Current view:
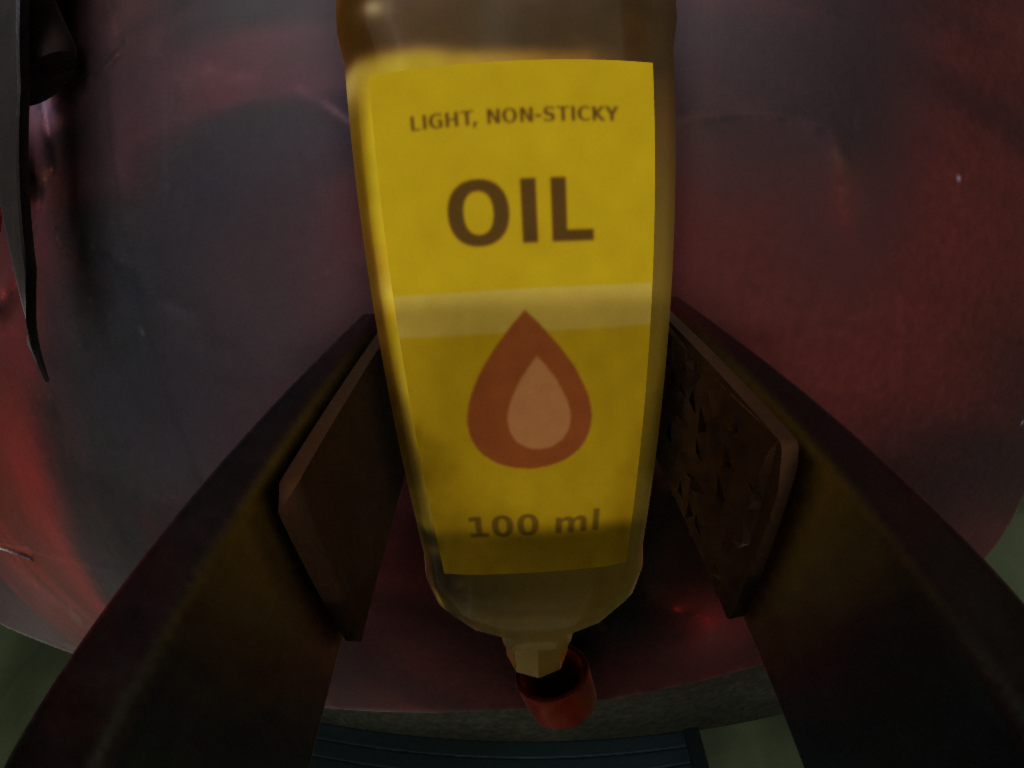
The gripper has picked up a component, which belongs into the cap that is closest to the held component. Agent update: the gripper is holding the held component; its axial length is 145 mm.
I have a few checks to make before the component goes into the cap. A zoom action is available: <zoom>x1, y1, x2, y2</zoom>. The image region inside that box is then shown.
<zoom>370, 480, 650, 760</zoom>
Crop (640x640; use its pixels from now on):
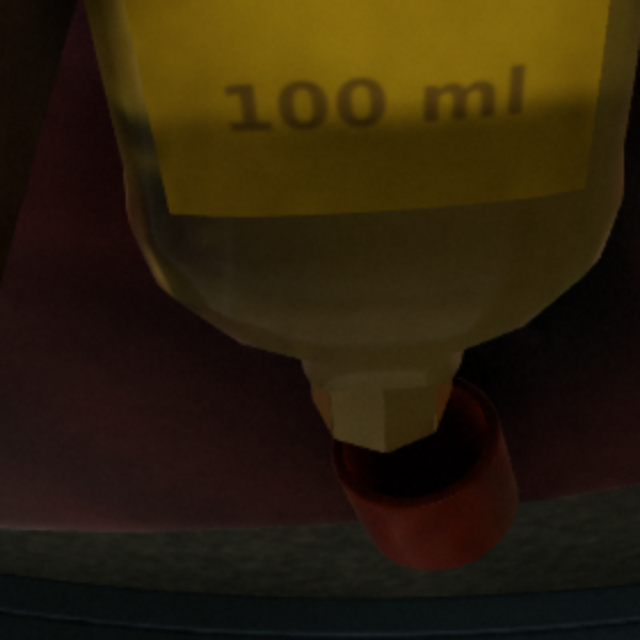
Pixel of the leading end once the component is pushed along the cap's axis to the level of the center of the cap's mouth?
(395, 428)
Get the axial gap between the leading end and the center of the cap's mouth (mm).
7.6
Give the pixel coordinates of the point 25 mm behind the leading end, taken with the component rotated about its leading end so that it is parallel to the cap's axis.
(329, 260)
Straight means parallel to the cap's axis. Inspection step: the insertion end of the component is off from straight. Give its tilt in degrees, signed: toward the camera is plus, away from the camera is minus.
-6°
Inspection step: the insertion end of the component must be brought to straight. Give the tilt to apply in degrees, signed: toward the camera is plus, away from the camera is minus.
6°
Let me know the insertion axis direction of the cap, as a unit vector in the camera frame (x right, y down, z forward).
[0.24, 0.89, 0.40]
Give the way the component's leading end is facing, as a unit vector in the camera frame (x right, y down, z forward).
[0.05, 0.88, 0.46]
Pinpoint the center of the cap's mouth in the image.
(413, 436)
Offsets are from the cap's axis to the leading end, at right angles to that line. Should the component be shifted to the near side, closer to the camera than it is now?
Yes
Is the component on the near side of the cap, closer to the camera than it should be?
No
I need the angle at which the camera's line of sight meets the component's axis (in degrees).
31
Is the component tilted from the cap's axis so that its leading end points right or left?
left
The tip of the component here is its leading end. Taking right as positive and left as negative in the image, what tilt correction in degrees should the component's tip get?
10°
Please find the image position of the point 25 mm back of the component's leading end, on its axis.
(377, 267)
